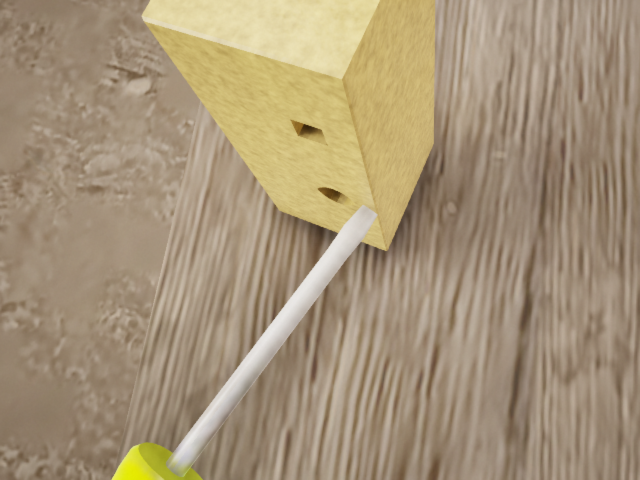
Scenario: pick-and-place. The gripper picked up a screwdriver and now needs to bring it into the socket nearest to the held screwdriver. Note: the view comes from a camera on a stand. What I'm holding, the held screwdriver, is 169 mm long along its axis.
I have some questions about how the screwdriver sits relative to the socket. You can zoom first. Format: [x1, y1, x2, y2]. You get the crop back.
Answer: [290, 160, 480, 350]
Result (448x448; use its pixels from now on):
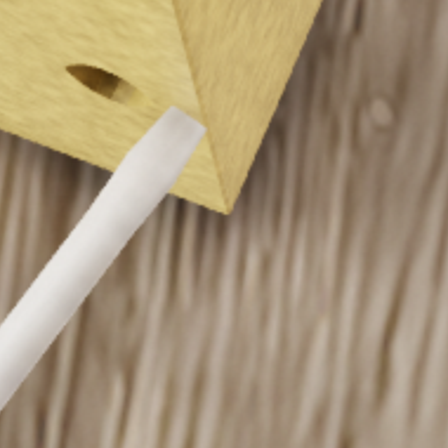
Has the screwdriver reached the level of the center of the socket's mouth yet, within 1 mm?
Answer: yes
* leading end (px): [189, 117]
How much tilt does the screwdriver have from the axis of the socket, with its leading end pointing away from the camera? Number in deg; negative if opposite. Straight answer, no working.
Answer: -1
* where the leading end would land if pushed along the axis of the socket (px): [191, 113]
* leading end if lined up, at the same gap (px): [106, 90]
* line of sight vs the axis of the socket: 74°
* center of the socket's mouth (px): [108, 85]
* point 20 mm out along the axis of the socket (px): [31, 252]
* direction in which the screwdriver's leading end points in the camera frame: [0.60, -0.78, 0.17]
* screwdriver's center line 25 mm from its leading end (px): [46, 306]
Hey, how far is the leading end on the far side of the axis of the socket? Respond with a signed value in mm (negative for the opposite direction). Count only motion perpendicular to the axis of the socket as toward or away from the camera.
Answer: -3.4
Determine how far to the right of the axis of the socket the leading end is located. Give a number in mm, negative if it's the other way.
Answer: 9.2
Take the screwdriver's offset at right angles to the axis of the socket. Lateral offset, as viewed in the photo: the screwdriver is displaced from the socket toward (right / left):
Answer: Right
